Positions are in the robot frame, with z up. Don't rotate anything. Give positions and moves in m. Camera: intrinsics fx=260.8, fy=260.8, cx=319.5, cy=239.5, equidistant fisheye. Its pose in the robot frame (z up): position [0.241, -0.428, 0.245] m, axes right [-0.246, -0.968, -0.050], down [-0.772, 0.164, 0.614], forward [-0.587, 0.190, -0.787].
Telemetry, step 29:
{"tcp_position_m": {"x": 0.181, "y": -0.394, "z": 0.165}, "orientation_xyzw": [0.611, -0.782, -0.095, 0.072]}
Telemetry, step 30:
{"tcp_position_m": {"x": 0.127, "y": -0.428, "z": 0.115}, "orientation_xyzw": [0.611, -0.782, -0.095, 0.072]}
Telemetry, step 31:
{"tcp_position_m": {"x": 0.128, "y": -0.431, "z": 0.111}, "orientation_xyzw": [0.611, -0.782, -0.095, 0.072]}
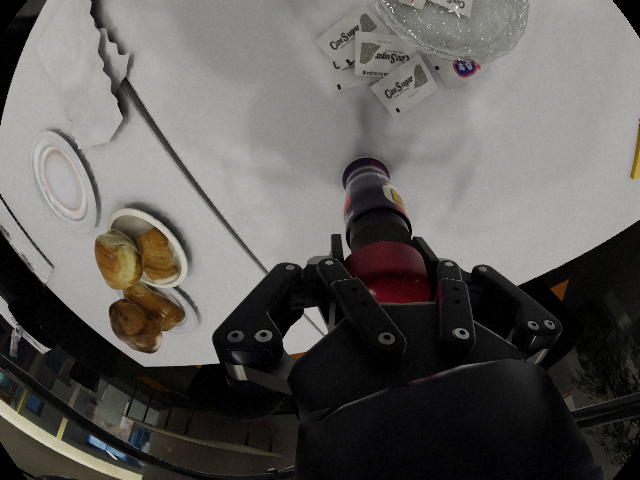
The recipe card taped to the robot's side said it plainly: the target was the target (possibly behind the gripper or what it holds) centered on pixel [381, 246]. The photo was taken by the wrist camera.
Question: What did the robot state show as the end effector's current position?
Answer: {"x": 0.128, "y": -0.431, "z": 0.111}

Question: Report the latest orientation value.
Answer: [0.611, -0.782, -0.095, 0.072]

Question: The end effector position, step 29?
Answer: {"x": 0.181, "y": -0.394, "z": 0.165}

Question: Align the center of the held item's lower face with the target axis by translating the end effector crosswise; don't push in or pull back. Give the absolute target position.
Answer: {"x": 0.125, "y": -0.434, "z": 0.111}
